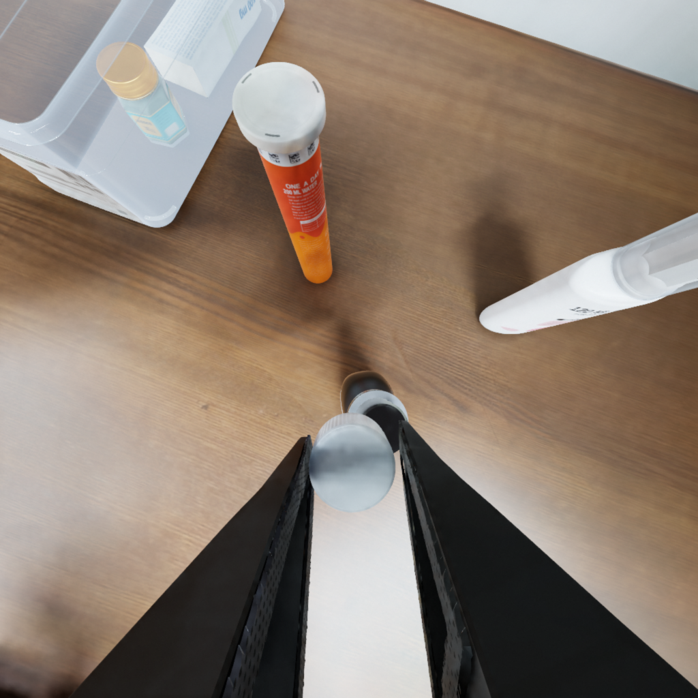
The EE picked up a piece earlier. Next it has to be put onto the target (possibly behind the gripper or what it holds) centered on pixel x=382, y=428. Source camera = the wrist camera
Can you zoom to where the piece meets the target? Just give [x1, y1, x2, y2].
[240, 350, 440, 550]
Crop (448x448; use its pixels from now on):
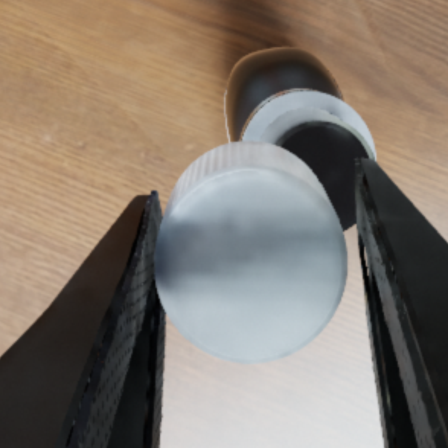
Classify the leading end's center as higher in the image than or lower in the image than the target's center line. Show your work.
Leading end at (248, 224), target at (319, 175)
Gap along the axis ≈ 3.2 mm
Pushed straight on, it lands at (247, 219)
Its miss has a component of 43.4 px down in the image
Scale that way ≈ 5.55 px/mm
Offset = 43.4 / 5.55 = 7.8 mm
So: Lower
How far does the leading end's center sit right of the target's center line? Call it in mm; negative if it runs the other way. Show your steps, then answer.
Leading end at (248, 224), target at (319, 175)
Gap along the axis ≈ 3.2 mm
Pushed straight on, it lands at (247, 219)
Its miss has a component of 72.6 px left
Scale that way ≈ 5.33 px/mm
Offset = 72.6 / 5.33 = 13.6 mm
So: -13.6
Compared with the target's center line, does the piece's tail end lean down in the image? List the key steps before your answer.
Leading end at (248, 224)
10 mm back along its center line: (250, 248)
If it were straight, that would be at (250, 243)
The difference has a component of 5.2 px down in the image
At about 6.52 px/mm, that's 5.2 / 6.52 = 0.8 mm
Its tail end leans asin(0.8 / 10) = 5° that way, so its leading end points up in the image
So: Yes
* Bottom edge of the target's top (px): (320, 237)
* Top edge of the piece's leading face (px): (248, 140)
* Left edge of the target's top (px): (260, 175)
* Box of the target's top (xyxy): [260, 116, 377, 236]
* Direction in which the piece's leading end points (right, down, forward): [-0.02, 0.04, 1.00]
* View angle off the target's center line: 15°
